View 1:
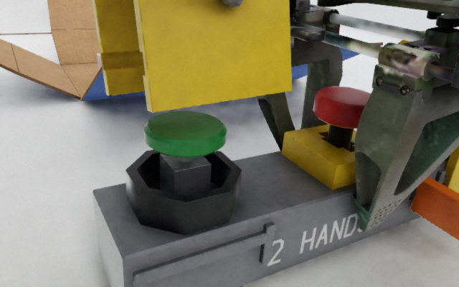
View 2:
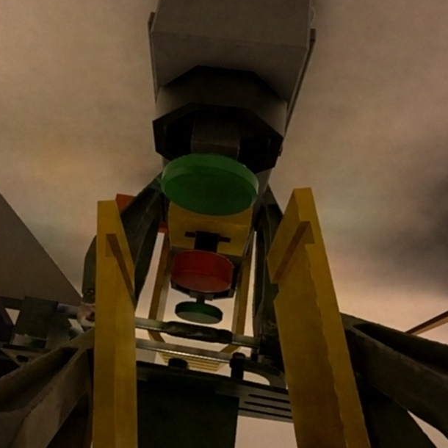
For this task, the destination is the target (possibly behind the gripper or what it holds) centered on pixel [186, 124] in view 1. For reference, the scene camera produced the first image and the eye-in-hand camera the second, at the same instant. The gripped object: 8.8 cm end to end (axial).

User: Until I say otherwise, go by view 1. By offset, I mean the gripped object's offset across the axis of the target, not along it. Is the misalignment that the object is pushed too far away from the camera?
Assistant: Yes
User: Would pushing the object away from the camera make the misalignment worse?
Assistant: Yes
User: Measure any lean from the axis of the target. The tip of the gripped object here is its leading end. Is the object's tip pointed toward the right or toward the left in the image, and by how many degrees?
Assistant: Toward the right, 7°
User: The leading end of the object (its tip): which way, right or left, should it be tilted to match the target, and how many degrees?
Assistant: Left, 7°
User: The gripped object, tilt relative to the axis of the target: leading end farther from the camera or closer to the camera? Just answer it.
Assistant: closer
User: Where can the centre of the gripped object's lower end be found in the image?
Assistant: [190, 93]
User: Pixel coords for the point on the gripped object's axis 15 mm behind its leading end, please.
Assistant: [186, 52]
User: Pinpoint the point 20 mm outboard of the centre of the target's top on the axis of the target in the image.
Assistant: [187, 74]
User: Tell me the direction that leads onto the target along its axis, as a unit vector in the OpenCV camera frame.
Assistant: [-0.07, 0.90, 0.43]
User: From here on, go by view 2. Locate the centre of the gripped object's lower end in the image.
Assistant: [202, 232]
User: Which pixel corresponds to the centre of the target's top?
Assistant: [207, 195]
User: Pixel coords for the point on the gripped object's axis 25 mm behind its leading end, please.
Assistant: [209, 308]
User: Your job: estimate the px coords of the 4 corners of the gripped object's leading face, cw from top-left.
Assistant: [97, 200], [311, 186], [279, 256], [120, 266]
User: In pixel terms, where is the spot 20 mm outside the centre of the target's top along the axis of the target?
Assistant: [198, 252]
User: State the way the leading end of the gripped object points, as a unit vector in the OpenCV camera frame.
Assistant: [-0.06, -0.88, 0.46]
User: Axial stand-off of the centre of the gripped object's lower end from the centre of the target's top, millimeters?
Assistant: 13 mm
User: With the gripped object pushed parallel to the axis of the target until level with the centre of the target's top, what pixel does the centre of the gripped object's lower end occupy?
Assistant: [207, 198]
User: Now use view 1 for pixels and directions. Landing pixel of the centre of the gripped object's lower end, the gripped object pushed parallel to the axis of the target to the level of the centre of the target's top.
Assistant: [190, 123]
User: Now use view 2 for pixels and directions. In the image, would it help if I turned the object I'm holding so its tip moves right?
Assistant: Yes
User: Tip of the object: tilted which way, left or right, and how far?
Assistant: 13° to the left
